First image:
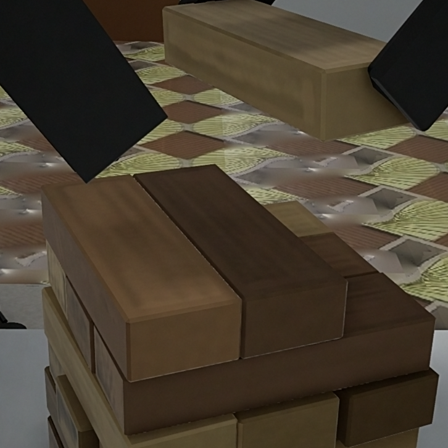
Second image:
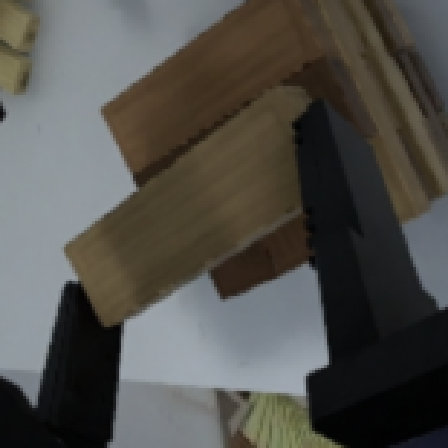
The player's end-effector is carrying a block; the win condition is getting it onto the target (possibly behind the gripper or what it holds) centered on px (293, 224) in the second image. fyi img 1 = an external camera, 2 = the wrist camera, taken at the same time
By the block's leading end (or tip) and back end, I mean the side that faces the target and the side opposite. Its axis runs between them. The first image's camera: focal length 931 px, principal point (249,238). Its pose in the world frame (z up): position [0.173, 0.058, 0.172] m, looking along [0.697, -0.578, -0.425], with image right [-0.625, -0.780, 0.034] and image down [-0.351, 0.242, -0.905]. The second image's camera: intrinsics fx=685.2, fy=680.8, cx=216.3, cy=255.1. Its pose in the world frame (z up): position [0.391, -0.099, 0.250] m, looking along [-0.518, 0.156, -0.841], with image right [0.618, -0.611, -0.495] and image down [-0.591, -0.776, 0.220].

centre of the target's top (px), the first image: (314,257)
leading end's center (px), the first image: (278,90)
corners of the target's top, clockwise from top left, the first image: (249,245), (335,231), (382,271), (290,287)
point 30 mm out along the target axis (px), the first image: (323,133)
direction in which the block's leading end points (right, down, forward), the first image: [0.01, 0.91, 0.42]
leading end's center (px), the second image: (211,212)
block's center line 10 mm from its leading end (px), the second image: (188,218)
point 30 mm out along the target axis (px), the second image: (243,247)
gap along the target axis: 0.0398 m
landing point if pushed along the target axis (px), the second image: (284,188)
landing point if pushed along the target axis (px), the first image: (270,260)
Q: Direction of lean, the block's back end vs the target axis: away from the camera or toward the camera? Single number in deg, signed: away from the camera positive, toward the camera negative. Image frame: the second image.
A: -1.1
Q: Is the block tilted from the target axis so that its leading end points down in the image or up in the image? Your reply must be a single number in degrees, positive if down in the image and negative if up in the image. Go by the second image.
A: +2.6
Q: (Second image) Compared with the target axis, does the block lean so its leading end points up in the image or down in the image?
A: down
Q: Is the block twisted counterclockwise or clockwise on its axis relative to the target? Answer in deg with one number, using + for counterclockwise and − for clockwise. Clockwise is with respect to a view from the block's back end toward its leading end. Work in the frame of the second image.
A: +5.8
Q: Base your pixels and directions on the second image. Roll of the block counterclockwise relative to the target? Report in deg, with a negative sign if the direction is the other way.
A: +5.8
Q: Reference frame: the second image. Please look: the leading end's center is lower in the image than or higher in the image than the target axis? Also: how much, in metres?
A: higher, 0.0103 m
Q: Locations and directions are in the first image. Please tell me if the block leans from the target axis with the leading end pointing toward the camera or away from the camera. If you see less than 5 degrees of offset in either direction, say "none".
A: none
